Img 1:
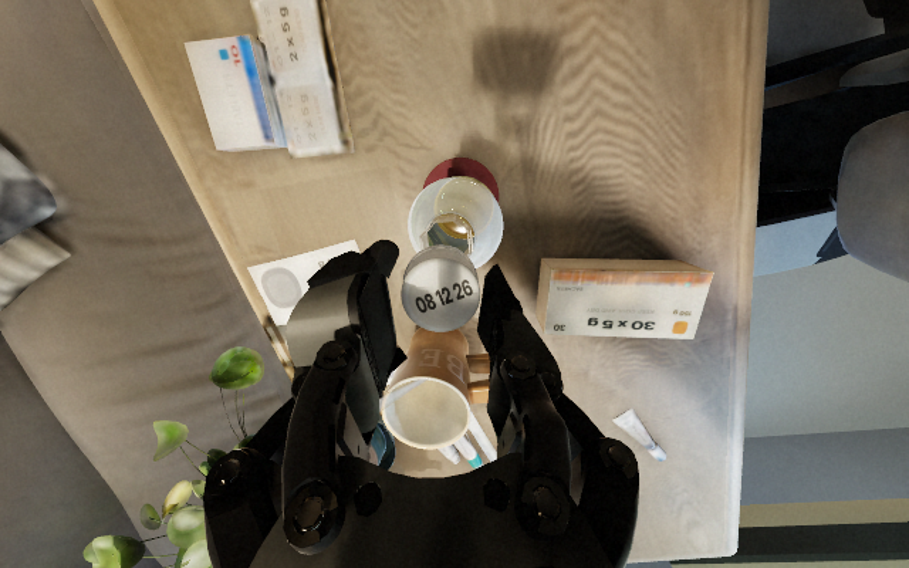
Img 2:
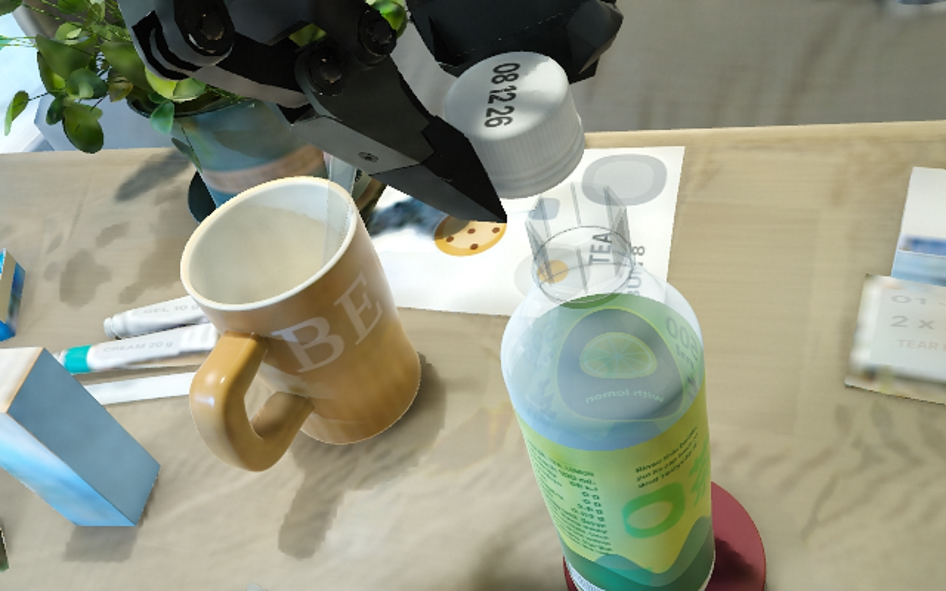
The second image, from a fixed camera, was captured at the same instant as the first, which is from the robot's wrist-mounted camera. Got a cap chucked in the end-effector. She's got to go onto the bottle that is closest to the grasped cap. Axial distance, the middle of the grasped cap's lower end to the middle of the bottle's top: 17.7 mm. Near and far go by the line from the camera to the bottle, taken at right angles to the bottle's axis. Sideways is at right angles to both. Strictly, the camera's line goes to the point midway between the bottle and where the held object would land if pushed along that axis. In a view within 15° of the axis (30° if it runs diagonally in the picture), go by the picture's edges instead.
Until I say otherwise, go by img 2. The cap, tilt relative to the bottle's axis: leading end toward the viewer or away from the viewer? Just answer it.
away

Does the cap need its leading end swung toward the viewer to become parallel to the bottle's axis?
yes

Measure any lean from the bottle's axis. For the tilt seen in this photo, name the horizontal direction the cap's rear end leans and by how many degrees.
Left, 3°

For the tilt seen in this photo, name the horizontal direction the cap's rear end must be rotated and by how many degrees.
Right, 3°

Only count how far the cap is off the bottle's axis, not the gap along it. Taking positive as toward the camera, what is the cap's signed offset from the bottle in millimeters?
-7 mm
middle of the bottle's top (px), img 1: (445, 245)
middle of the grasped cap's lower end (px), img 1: (440, 280)
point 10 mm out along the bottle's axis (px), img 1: (443, 250)
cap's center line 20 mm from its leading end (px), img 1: (441, 296)
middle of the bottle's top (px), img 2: (574, 214)
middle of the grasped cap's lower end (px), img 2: (523, 154)
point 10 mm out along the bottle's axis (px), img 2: (568, 185)
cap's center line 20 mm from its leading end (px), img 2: (504, 94)
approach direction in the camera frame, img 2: [0.23, 0.66, 0.71]
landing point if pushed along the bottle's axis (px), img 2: (535, 205)
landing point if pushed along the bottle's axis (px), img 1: (445, 268)

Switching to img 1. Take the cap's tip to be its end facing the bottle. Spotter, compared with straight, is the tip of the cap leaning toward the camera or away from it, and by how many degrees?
Away from the camera, 3°

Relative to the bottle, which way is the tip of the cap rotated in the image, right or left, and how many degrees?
Left, 6 degrees

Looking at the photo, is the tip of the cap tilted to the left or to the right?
To the left.
